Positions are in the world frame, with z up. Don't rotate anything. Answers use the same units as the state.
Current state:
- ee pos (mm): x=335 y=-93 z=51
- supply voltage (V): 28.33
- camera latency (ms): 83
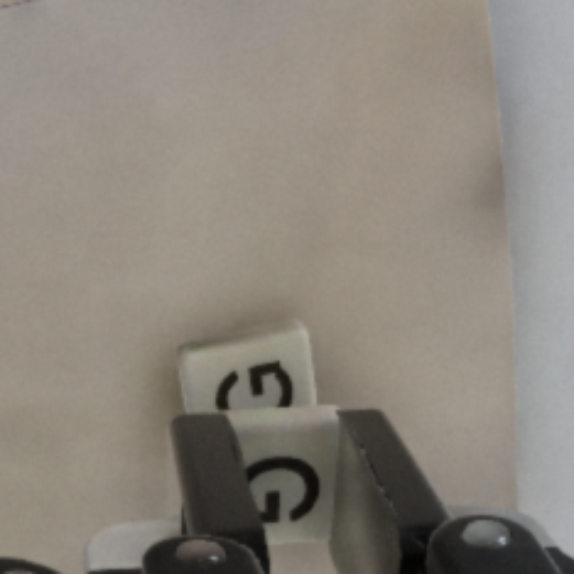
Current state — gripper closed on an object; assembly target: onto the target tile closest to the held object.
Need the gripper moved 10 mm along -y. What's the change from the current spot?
x=0 y=-10 z=0

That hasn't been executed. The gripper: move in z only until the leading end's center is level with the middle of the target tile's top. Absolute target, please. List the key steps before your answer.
Now at x=335 y=-93 z=51
Move by x=0 y=0 z=-15
x: 335 + 0 = 335
y: -93 + 0 = -93
z: 51 - 15 = 36
Answer: x=335 y=-93 z=36
